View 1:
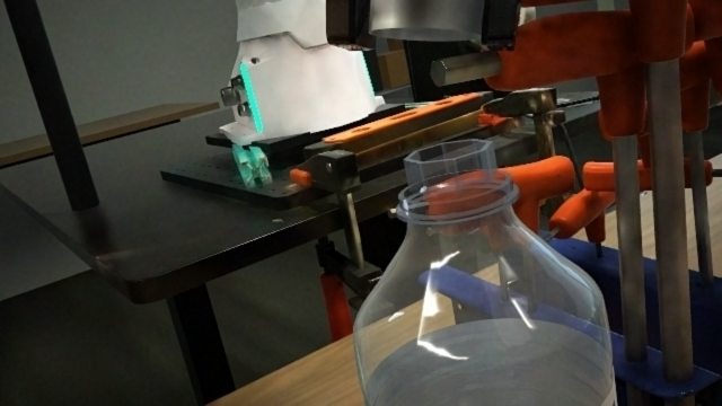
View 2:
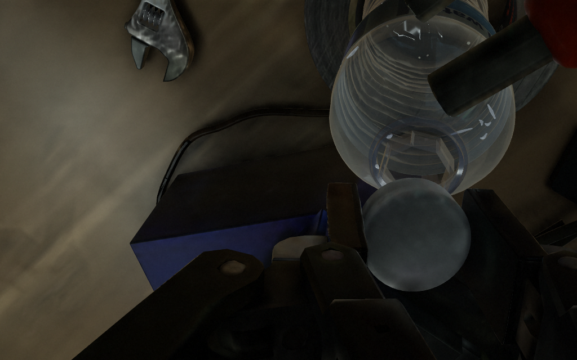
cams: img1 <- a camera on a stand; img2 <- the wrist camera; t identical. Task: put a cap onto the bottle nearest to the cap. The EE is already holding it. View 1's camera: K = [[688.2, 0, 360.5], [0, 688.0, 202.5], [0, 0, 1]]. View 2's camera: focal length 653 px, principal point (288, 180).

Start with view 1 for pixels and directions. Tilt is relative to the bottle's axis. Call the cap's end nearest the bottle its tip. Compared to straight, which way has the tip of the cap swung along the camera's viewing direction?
Toward the camera

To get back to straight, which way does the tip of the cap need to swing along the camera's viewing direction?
Away from the camera

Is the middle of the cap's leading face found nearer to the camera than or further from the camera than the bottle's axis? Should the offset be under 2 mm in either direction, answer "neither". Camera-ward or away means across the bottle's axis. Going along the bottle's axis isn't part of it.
neither

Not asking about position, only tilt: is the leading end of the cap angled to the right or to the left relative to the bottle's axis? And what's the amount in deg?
left, 13°

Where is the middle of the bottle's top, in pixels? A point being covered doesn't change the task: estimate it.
(447, 150)

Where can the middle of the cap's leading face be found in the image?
(425, 35)

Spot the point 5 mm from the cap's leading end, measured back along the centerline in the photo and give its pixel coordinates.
(426, 12)

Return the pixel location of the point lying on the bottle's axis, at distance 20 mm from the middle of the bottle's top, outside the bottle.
(432, 67)

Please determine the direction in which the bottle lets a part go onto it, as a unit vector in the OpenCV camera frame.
[0.20, 0.95, 0.25]

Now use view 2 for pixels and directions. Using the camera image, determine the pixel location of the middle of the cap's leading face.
(408, 227)

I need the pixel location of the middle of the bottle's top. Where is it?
(415, 175)

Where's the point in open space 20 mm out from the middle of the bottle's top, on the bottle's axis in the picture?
(411, 212)

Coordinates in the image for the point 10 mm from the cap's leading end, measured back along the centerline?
(415, 244)

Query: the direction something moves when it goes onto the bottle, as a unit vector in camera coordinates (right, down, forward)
[0.21, -0.50, 0.84]

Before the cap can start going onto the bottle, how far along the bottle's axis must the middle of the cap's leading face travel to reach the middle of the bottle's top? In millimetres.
27.7 mm

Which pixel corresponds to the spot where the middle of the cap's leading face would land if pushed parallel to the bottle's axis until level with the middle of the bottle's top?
(413, 173)

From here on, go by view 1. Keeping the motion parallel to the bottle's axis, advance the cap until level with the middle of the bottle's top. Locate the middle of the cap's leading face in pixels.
(445, 150)

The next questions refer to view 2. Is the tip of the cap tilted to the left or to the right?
The tip is tilted to the left.

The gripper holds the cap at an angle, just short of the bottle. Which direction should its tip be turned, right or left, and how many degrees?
Right, 12 degrees
